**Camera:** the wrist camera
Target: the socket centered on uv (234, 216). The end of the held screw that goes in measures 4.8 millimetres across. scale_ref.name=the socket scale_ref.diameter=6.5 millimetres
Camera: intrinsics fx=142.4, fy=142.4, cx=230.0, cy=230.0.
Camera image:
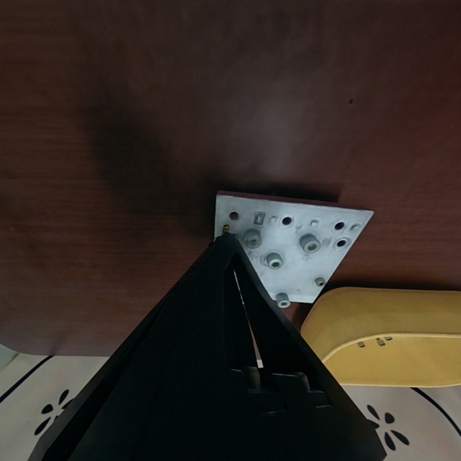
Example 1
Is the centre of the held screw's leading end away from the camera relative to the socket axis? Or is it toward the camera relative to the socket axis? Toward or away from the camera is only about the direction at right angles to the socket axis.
away

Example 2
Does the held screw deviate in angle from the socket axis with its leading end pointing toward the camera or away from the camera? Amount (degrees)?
Unclear from this view: probably between 17° toward and 14° away. I'd look again from closer, or from another side.

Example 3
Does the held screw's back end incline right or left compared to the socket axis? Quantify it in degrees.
Unclear from this view: somewhere between 14° left and 14° right. A closer look or another angle would help.
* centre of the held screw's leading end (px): [226, 226]
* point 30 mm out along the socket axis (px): [234, 239]
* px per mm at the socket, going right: 1.4
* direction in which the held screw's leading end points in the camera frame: [0.06, -0.59, 0.80]
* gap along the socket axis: 1 mm
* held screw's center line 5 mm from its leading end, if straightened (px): [226, 229]
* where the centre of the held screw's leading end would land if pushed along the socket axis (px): [226, 225]
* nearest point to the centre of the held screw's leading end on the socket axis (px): [234, 216]
